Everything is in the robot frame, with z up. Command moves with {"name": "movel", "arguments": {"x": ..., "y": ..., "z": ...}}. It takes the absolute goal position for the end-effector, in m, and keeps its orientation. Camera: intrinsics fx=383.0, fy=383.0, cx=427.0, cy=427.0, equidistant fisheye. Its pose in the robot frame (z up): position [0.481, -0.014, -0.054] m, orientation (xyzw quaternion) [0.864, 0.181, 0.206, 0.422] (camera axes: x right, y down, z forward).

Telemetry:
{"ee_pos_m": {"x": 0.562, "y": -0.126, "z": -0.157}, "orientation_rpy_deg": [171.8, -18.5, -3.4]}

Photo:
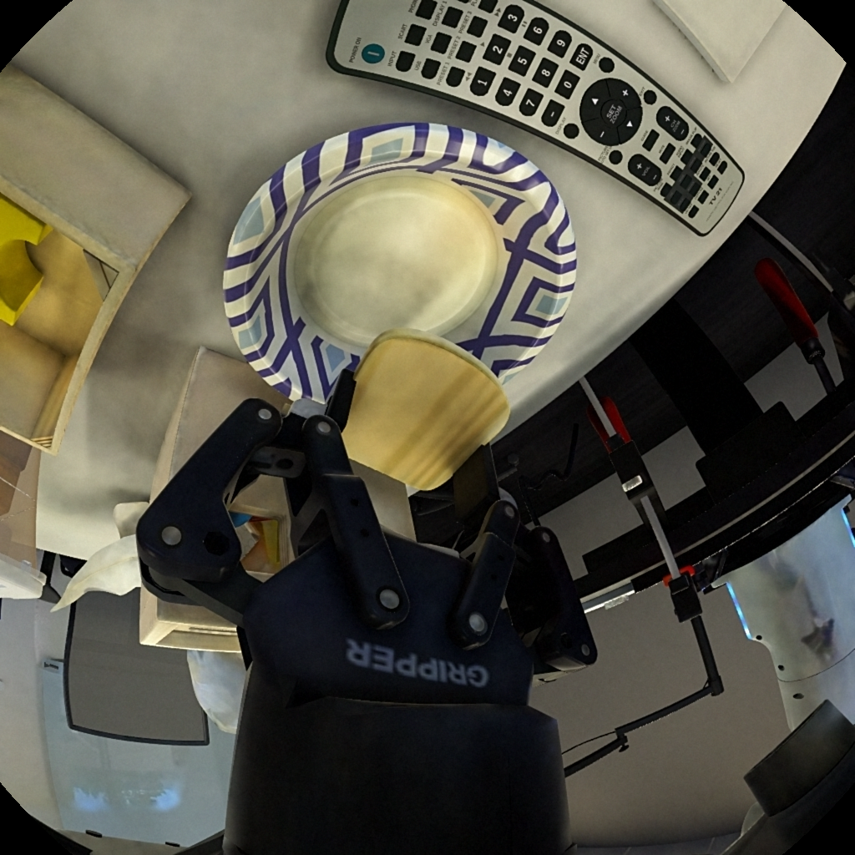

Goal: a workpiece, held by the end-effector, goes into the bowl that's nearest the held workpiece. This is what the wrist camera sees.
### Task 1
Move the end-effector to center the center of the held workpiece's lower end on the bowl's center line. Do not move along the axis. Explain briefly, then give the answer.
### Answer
Now at {"x": 0.562, "y": -0.126, "z": -0.157}
Move by {"x": -0.015, "y": 0.031, "z": 0.000}
x: 0.562 - 0.015 = 0.547
y: -0.126 + 0.031 = -0.095
z: -0.157 + 0.000 = -0.157
So: {"name": "movel", "arguments": {"x": 0.547, "y": -0.095, "z": -0.157}}
